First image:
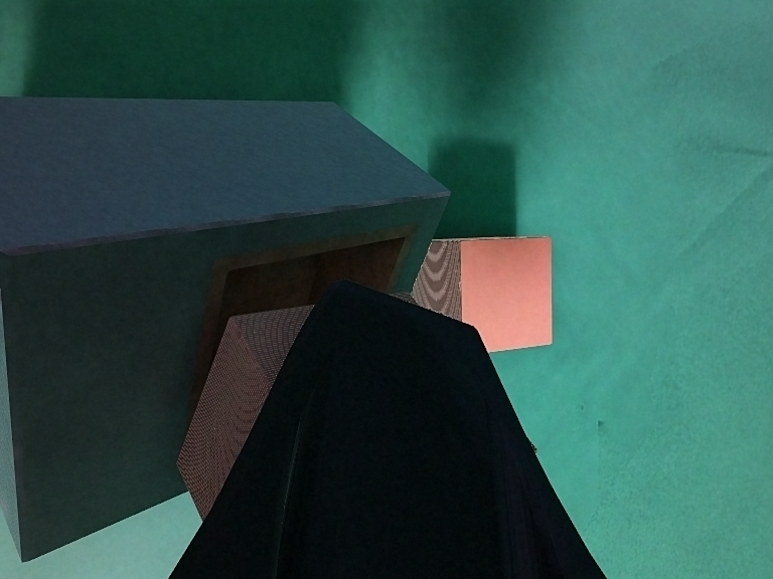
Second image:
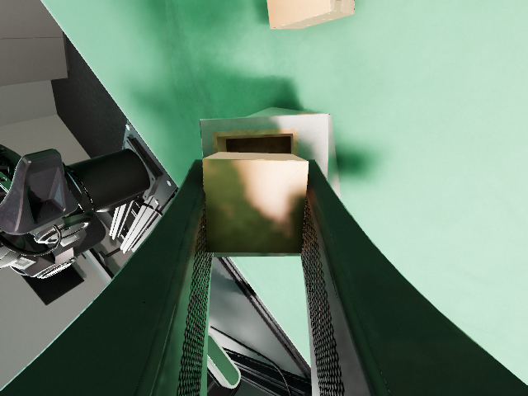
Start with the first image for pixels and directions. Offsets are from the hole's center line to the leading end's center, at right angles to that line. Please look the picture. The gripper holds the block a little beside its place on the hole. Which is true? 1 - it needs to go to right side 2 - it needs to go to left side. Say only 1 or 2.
1
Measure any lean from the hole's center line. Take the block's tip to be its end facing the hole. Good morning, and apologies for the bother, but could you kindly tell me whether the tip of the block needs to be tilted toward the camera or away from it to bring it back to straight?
Away
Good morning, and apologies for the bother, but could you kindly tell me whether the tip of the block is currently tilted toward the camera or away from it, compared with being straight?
Toward
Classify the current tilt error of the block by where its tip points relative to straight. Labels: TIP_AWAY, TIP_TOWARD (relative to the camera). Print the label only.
TIP_TOWARD
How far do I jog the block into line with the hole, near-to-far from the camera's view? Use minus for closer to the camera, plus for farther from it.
+4 mm
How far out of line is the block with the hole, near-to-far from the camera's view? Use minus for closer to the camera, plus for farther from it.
-4 mm
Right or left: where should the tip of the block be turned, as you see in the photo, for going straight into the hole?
left
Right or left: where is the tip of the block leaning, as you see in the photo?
right
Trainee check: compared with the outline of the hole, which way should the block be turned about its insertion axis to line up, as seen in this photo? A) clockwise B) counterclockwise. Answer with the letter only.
B
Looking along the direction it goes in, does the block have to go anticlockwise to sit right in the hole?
Yes
